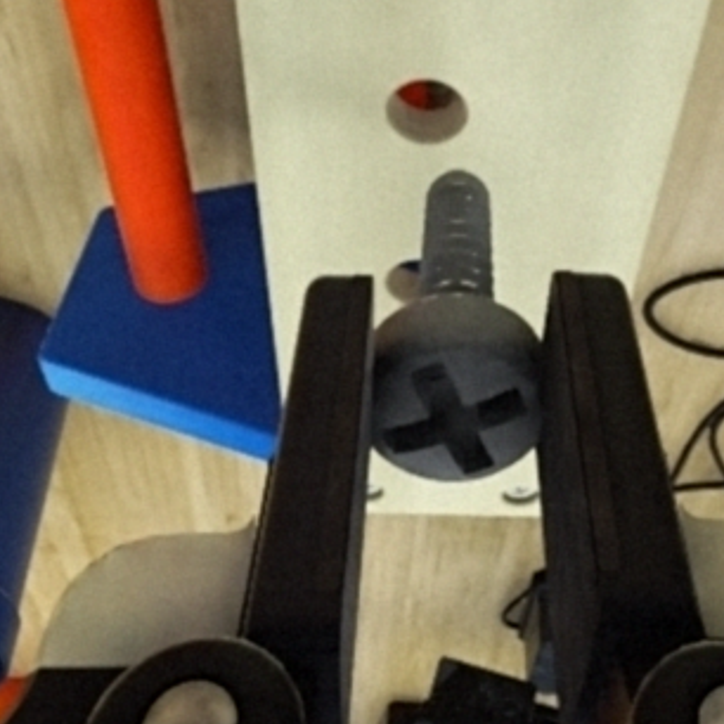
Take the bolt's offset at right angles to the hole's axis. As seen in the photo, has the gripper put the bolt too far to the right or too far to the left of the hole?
It has put it too far to the right.
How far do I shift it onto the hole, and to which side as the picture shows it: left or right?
5.2 mm to the left
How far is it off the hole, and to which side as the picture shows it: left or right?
5.2 mm to the right
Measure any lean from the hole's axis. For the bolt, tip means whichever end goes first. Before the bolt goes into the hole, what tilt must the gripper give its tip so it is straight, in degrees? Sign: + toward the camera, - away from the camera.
+14°
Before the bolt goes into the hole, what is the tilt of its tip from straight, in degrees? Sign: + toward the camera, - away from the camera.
-14°
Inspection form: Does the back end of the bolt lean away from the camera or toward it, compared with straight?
The back end leans 14° toward the camera.
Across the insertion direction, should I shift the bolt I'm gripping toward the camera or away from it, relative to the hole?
I should shift it away from the camera.
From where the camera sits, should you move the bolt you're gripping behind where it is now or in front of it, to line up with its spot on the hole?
Behind
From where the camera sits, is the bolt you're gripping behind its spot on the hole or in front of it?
In front
